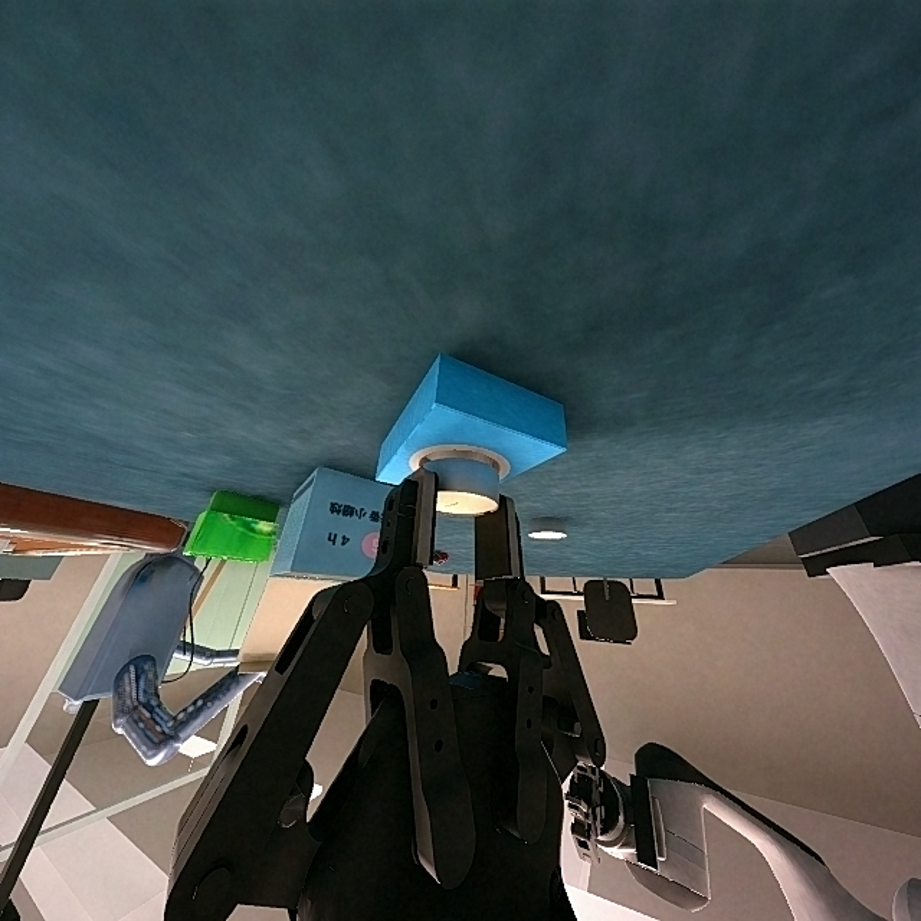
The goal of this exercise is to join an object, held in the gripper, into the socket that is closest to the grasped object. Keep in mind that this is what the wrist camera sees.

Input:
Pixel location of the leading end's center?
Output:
(459, 474)
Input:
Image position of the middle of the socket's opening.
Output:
(459, 468)
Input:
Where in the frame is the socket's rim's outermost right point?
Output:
(500, 470)
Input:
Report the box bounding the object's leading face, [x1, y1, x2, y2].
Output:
[419, 457, 499, 488]
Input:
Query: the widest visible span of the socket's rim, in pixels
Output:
81 px
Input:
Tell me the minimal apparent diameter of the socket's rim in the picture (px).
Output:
33 px
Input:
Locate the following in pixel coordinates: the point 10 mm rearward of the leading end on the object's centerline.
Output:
(457, 494)
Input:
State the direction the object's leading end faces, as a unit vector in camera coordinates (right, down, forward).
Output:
[0.06, -0.90, 0.42]
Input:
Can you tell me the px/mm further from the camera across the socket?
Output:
0.8
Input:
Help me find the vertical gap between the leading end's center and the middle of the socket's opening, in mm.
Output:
4 mm
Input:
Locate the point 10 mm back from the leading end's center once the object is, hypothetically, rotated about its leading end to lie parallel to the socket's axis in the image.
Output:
(457, 494)
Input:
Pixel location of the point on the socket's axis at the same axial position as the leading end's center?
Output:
(459, 476)
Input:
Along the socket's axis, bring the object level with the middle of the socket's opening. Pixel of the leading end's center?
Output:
(459, 466)
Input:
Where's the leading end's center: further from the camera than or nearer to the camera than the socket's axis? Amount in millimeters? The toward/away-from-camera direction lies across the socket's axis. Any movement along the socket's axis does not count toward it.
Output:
nearer, 2 mm
